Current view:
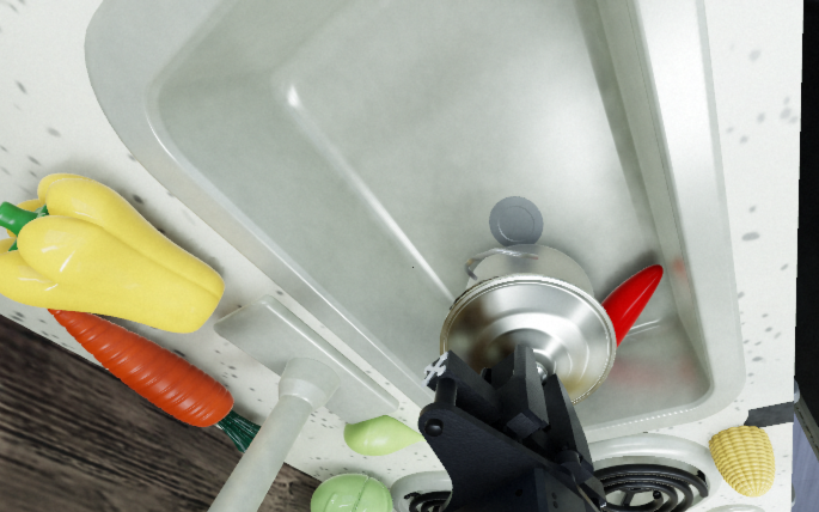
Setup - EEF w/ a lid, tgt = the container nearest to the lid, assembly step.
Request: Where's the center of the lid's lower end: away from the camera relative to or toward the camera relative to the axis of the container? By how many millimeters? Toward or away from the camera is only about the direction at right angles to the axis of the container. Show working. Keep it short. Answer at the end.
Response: Leading end at x=527, y=354, container at x=502, y=298
Gap along the axis ≈ 6.1 mm
Pushed straight in, it lands at x=528, y=346
Its miss has a component of 43.1 px away from the camera
Scale that way ≈ 1.56 px/mm
Offset = 43.1 / 1.56 = 27.6 mm
Answer: 27.6 mm away

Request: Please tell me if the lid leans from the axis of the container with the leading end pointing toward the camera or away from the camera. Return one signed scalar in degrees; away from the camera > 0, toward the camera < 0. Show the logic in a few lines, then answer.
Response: Leading end at x=527, y=354
10 mm back along its center line: x=527, y=367
If it were straight, that would be at x=526, y=368
The difference has a component of 1.7 px toward the camera
At about 1.38 px/mm, that's 1.7 / 1.38 = 1.2 mm
Its tail end leans asin(1.2 / 10) = 7° that way, so its leading end points away from the camera
Answer: 7

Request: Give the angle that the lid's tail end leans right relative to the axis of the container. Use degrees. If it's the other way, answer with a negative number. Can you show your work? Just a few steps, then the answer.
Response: Leading end at x=527, y=354
10 mm back along its center line: x=527, y=367
If it were straight, that would be at x=526, y=368
The difference has a component of 1.1 px right
At about 2.03 px/mm, that's 1.1 / 2.03 = 0.5 mm
Its tail end leans asin(0.5 / 10) = 3° that way, so its leading end points left
Answer: 3

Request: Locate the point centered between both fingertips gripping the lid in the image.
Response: x=523, y=374

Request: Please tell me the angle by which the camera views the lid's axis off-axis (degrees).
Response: 38

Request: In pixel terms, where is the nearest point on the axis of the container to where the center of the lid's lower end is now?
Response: x=500, y=306

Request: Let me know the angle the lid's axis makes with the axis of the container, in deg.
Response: 8
